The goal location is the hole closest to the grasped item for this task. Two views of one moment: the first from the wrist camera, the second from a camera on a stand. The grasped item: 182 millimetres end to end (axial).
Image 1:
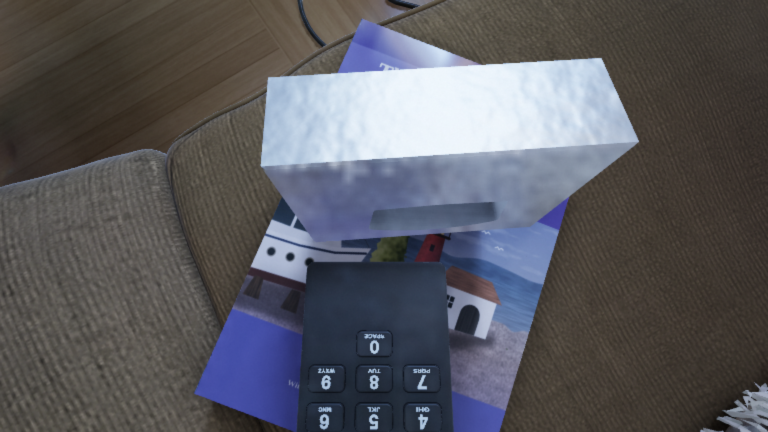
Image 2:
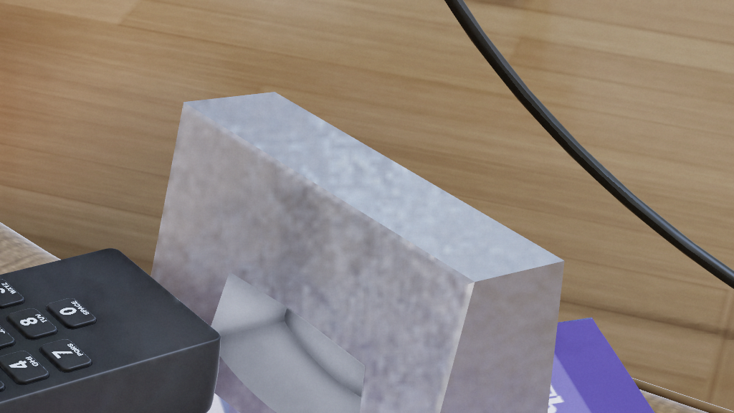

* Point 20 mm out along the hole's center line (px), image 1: (444, 273)
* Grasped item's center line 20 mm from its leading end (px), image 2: (87, 353)
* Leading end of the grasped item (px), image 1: (377, 263)
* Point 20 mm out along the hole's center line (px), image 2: (213, 380)
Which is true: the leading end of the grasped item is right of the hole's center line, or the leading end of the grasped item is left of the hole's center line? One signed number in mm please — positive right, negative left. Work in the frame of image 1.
-22.4
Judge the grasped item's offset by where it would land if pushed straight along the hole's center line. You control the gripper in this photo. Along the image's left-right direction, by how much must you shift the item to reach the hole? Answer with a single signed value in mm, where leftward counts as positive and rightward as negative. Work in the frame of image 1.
-22.4 mm
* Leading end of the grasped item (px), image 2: (167, 332)
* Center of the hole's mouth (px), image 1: (436, 218)
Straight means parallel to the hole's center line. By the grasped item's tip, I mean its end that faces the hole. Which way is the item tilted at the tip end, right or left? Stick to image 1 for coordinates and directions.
Right
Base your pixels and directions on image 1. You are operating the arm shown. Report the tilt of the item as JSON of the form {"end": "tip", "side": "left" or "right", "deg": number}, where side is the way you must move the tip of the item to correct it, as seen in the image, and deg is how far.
{"end": "tip", "side": "left", "deg": 4.8}
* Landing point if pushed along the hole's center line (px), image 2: (218, 320)
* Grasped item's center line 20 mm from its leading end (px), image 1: (376, 324)
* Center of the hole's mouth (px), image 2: (284, 362)
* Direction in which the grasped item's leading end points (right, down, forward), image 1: [0.00, -0.96, 0.27]
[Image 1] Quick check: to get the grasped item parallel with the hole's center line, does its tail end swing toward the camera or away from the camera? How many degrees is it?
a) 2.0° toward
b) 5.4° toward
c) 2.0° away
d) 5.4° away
b
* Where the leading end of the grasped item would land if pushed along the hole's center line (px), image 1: (374, 223)
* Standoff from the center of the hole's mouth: 14.6 mm
